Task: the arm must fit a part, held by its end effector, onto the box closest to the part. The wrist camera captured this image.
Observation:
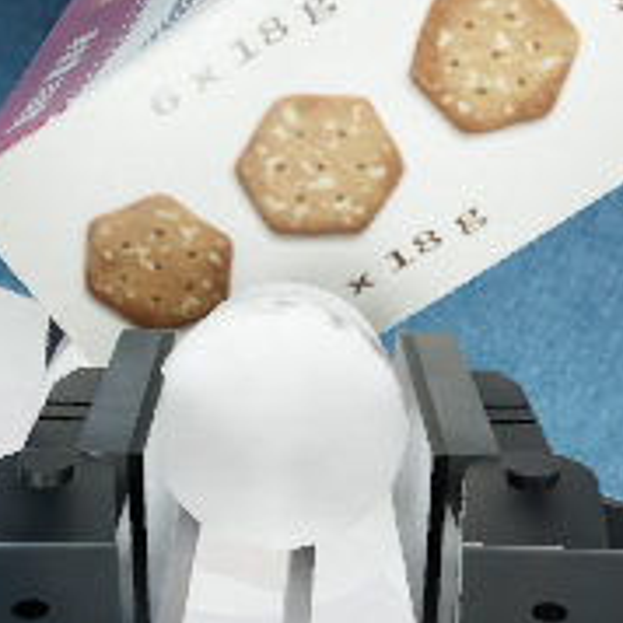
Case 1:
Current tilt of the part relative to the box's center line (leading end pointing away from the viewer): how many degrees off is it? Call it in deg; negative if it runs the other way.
19

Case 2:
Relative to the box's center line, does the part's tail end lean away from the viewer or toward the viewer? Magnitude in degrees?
Toward, 19 degrees

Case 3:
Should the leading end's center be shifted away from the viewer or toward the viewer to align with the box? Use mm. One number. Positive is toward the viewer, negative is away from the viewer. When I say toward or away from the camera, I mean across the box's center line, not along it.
20.4

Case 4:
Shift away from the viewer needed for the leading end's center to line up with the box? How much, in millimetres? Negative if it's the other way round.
-20.4

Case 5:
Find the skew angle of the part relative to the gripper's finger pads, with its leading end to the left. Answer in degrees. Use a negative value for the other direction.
-2

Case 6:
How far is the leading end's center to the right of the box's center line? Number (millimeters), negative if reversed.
4.4

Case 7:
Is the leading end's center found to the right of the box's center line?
Yes

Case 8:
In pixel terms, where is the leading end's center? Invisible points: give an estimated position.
(285, 383)

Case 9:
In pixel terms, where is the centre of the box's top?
(272, 200)

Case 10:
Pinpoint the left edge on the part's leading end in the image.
(183, 369)

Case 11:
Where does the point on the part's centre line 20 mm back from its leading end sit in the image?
(278, 427)

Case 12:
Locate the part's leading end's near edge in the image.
(299, 282)

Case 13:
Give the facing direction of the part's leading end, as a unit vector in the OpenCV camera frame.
[0.06, -0.05, 1.00]

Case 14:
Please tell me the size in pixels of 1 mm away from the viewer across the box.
7.4

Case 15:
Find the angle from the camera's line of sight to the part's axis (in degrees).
14 degrees

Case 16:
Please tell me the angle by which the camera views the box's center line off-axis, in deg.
26 degrees

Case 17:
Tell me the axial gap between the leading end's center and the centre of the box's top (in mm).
8.5 mm

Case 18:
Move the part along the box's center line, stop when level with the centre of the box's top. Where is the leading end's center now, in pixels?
(289, 347)

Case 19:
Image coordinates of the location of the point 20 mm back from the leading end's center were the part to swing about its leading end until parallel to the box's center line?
(275, 482)
